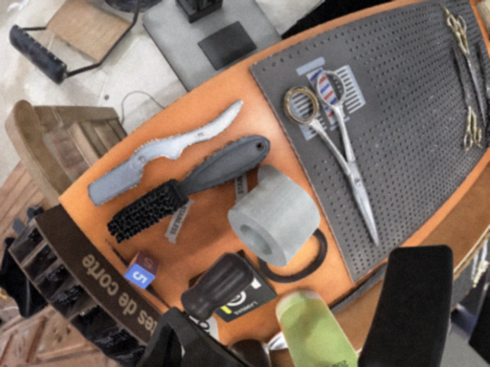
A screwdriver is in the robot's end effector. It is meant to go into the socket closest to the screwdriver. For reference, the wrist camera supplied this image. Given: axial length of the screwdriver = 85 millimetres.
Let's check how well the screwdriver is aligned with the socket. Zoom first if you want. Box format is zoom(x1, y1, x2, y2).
zoom(140, 180, 310, 350)
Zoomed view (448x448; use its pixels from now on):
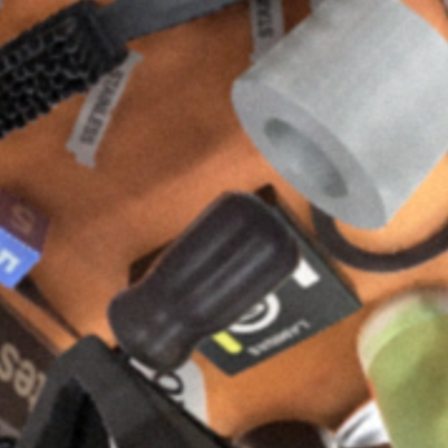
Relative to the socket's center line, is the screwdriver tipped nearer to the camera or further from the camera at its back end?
further
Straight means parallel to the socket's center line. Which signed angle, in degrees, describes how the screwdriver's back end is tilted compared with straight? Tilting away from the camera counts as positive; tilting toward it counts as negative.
+11°
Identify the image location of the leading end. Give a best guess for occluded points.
(276, 215)
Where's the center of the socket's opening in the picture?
(304, 159)
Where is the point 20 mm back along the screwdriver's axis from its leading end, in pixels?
(213, 273)
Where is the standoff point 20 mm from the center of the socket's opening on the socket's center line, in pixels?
(245, 218)
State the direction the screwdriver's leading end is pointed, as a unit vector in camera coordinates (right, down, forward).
[0.72, -0.64, 0.27]
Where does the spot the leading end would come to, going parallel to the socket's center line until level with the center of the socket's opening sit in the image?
(315, 175)
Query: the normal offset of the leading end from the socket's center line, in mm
5.3 mm
